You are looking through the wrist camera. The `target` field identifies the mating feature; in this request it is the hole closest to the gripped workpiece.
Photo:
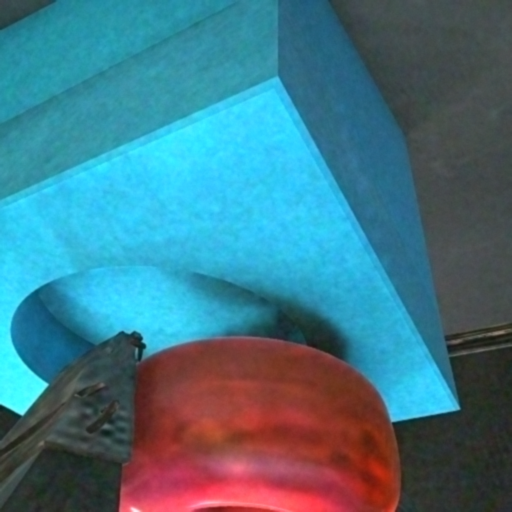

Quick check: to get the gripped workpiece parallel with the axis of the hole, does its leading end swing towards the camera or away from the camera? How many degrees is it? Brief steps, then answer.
If it were straight, the gripped workpiece would be seen about 64° from end-on
It's seen about 63° from end-on
Its back end leans 64 - 63 = 1° towards the camera, so its leading end points away from the camera
=> towards, 1 degree

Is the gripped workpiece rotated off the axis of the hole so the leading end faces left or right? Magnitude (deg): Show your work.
Leading end at (248, 398)
20 mm back along its center line: (243, 496)
If it were straight, that would be at (244, 497)
The difference has a component of 1.7 px left
At about 5.31 px/mm, that's 1.7 / 5.31 = 0.3 mm
Its back end leans asin(0.3 / 20) = 1° that way, so its leading end points right
=> right, 1 degree

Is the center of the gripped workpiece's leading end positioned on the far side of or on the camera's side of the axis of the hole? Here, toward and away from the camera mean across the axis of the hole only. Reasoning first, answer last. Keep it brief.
Leading end at (248, 398), hole at (162, 358)
Gap along the axis ≈ 6.9 mm
Pushed straight in, it lands at (249, 369)
Its miss has a component of 4.3 px away from the camera
Scale that way ≈ 2.3 px/mm
Offset = 4.3 / 2.3 = 1.9 mm
=> far side

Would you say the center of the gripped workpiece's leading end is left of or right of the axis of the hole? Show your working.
Leading end at (248, 398), hole at (162, 358)
Gap along the axis ≈ 6.9 mm
Pushed straight in, it lands at (249, 369)
Its miss has a component of 87.4 px right
Scale that way ≈ 4.62 px/mm
Offset = 87.4 / 4.62 = 18.9 mm
=> right

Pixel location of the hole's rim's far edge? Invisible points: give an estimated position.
(164, 419)

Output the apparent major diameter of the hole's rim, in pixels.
299 px

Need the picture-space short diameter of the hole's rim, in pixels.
151 px

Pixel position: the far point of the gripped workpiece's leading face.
(237, 447)

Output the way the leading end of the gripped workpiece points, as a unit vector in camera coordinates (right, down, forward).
[0.04, -0.74, 0.67]

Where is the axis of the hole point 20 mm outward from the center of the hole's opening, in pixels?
(148, 450)

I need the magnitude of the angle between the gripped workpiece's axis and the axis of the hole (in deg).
1 degree
